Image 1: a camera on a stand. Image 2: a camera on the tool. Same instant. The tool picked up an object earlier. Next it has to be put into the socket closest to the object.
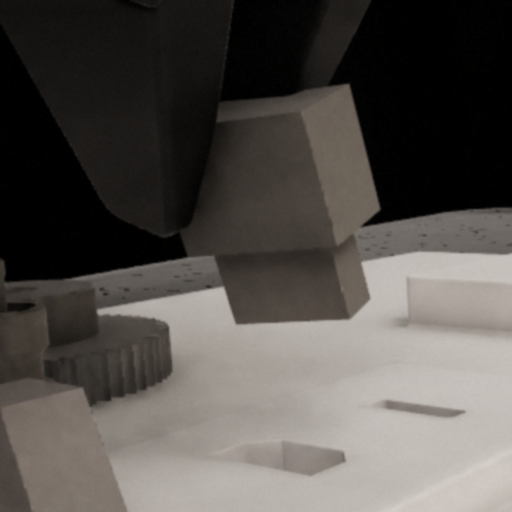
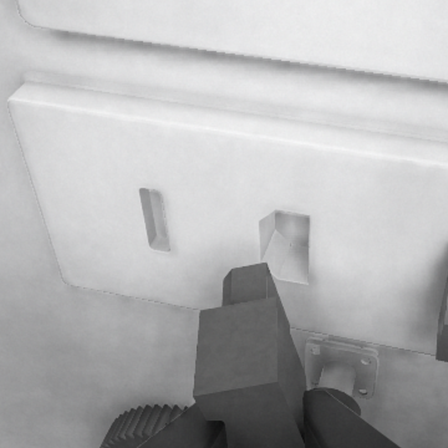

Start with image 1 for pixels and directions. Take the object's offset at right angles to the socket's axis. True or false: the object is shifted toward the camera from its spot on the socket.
True
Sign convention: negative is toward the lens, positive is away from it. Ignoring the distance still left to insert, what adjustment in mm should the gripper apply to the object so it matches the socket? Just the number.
5
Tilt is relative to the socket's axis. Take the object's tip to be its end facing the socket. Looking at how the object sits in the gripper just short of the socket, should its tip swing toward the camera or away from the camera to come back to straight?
Its tip should swing 12° toward the camera.
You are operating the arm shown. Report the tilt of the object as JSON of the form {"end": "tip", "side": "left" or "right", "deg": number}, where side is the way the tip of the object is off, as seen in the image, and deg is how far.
{"end": "tip", "side": "right", "deg": 12}
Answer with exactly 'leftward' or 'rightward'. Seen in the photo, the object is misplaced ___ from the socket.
rightward
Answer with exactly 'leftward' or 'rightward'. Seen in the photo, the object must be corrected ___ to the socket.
leftward
